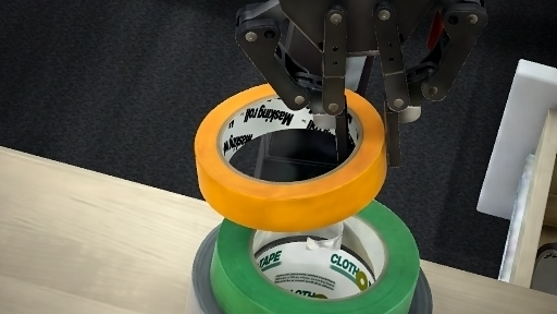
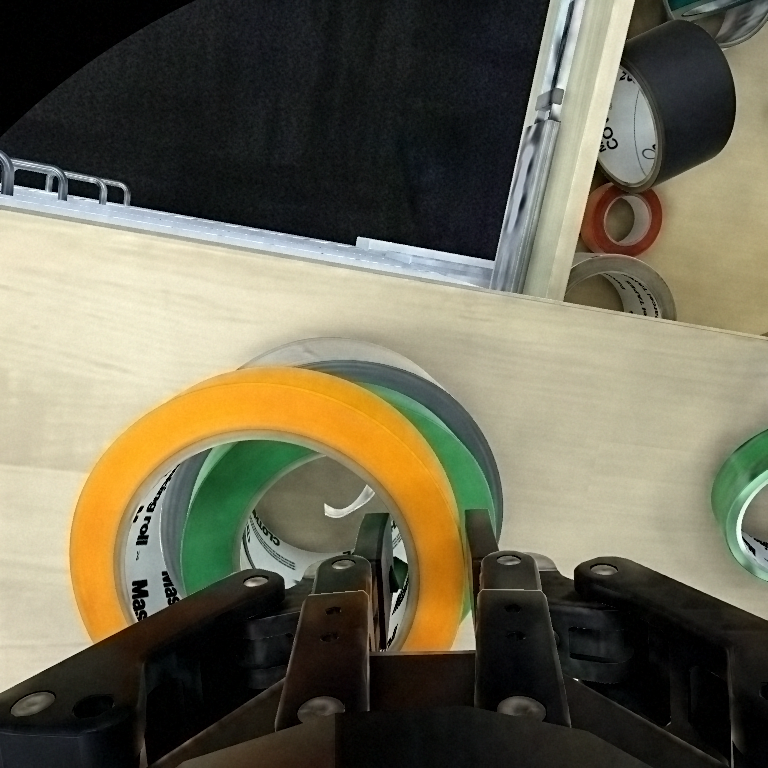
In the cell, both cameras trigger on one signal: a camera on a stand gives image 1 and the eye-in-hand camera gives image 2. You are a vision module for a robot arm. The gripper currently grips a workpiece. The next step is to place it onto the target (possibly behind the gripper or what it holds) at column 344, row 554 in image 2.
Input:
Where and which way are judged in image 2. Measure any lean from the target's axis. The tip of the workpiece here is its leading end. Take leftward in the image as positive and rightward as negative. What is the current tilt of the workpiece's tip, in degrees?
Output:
-13°
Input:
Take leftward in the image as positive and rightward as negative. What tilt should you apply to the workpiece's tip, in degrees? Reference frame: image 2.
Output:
13°
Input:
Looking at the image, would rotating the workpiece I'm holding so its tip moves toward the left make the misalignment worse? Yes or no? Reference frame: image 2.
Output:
No
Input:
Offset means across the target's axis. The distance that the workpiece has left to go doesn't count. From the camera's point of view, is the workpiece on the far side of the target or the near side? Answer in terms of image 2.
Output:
The near side
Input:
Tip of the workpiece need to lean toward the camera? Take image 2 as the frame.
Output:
Yes
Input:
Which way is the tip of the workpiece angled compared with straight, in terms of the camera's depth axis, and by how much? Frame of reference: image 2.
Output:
Away from the camera, 3°
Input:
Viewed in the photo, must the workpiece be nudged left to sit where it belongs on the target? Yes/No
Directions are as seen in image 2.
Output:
No
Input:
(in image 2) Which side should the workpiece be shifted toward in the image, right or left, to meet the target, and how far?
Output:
Right, 19.2 mm
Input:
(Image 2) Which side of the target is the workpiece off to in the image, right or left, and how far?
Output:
Left, 19.2 mm
